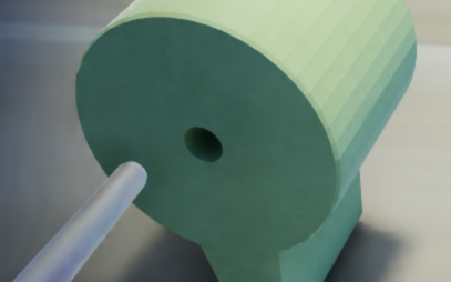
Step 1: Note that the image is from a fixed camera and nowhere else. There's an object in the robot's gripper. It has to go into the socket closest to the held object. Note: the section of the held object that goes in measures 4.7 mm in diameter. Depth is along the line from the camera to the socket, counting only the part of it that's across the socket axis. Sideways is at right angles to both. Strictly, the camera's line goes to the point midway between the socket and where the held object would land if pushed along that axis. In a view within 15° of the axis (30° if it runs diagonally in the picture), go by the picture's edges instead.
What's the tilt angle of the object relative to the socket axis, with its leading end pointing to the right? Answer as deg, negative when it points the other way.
-1
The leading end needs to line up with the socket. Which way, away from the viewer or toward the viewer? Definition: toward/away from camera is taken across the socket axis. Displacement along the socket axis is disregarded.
Away
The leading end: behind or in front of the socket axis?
In front
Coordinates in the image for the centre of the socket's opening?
(203, 144)
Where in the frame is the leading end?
(137, 168)
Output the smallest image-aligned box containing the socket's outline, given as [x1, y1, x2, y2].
[184, 126, 222, 161]
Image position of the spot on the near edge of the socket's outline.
(213, 133)
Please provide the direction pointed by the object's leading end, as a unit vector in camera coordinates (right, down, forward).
[0.31, -0.61, 0.73]
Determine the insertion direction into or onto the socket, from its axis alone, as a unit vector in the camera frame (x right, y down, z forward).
[0.31, -0.59, 0.75]
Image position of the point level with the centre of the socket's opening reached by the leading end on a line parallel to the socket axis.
(203, 94)
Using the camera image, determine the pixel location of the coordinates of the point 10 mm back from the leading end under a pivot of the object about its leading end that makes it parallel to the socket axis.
(95, 217)
